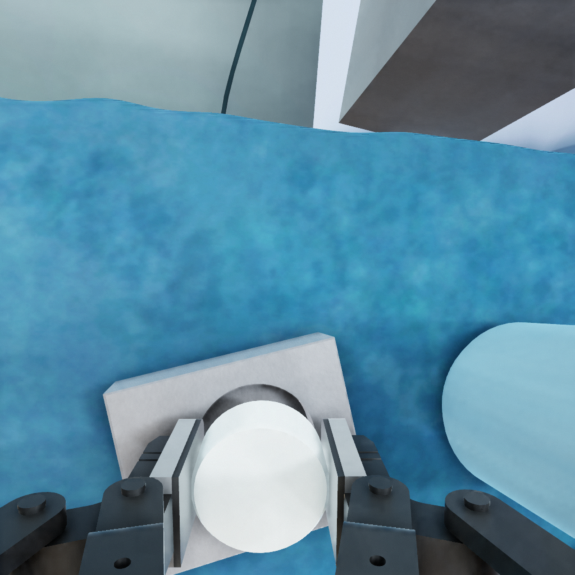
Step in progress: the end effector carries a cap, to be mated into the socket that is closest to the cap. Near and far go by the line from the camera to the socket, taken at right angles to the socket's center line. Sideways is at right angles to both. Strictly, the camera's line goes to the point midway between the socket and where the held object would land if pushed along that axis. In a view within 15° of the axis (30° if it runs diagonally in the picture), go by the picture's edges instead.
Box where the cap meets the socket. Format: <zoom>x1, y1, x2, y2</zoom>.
<zoom>120, 355, 340, 575</zoom>
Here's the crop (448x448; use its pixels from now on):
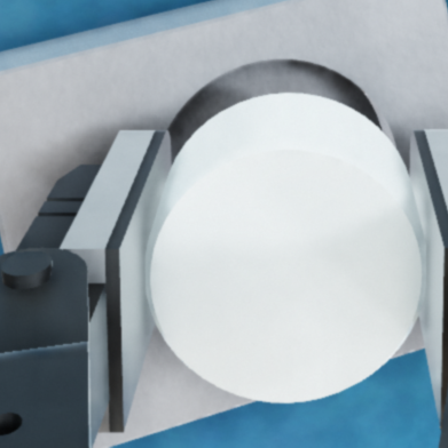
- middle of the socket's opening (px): [278, 184]
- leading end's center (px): [288, 214]
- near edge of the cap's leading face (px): [242, 101]
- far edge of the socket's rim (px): [322, 298]
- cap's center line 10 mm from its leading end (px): [287, 249]
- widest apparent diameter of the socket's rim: 257 px
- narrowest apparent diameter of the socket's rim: 242 px
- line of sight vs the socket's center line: 18°
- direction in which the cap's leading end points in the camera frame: [-0.04, -0.13, 0.99]
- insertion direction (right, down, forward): [-0.17, 0.02, 0.98]

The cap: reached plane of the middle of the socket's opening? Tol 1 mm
no
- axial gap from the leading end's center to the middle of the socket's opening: 12.7 mm
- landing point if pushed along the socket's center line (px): [278, 187]
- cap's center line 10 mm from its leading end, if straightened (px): [297, 238]

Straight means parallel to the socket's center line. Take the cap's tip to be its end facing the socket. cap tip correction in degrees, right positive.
-10

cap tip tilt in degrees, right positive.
10

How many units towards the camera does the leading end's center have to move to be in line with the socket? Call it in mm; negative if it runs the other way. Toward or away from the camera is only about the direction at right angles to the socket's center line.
+0.5

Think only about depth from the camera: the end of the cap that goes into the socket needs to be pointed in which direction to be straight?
Away from the camera

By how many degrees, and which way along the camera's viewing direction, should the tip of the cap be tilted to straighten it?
6° away from the camera
